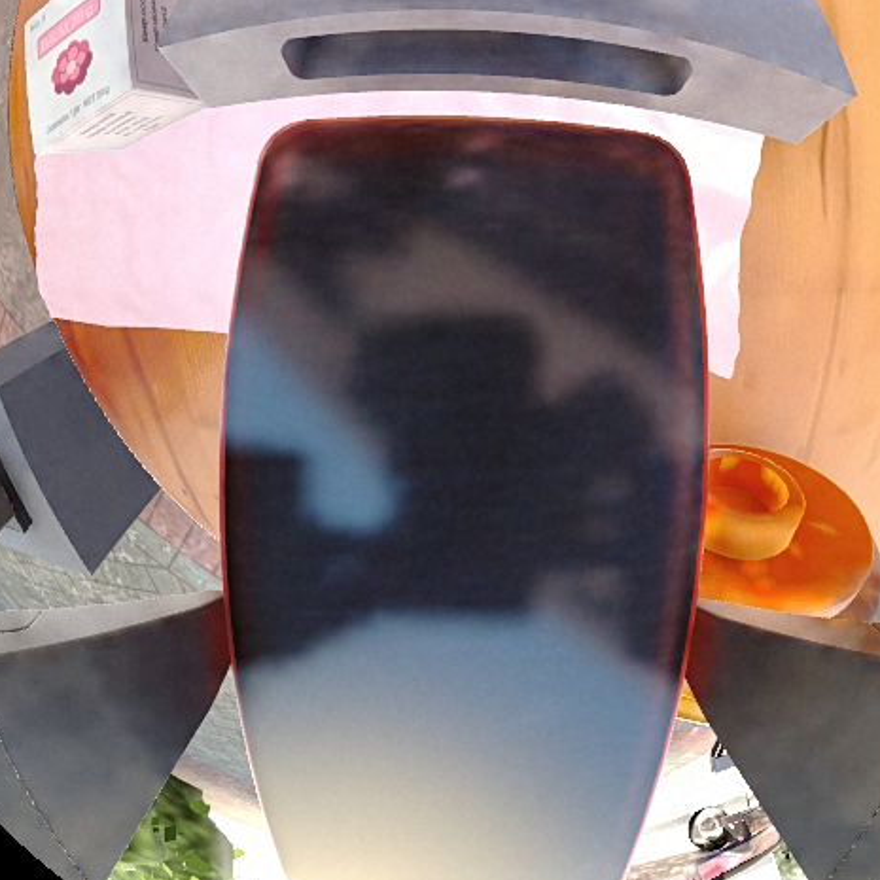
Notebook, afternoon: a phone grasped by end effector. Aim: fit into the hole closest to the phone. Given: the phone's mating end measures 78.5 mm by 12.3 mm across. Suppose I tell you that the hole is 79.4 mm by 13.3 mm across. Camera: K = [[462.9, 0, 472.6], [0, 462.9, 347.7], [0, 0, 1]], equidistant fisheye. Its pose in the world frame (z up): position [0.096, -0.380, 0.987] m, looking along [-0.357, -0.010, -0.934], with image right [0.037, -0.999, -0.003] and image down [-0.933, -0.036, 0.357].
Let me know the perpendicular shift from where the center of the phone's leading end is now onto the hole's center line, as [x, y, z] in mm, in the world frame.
[2.3, -1.6, 4.6]

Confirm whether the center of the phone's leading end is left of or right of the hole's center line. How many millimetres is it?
Left, 1.7 mm

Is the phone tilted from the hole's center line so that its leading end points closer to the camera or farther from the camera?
Farther

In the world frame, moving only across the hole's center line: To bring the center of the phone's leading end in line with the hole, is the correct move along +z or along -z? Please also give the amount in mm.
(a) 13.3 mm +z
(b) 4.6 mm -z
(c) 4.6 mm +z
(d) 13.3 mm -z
c

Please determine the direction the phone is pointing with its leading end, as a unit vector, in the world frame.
[0.87, 0.00, -0.50]

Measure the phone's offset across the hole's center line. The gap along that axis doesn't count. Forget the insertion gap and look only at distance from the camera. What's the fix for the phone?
Move it toward the camera.
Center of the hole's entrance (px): (488, 54)
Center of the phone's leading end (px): (477, 126)
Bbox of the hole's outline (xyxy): [281, 29, 692, 94]
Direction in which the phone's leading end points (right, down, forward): [0.03, -0.99, 0.16]
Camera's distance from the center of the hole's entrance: 9.2 cm
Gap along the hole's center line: 13.8 mm
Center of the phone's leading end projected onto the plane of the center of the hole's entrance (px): (479, 70)
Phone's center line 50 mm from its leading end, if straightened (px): (466, 407)
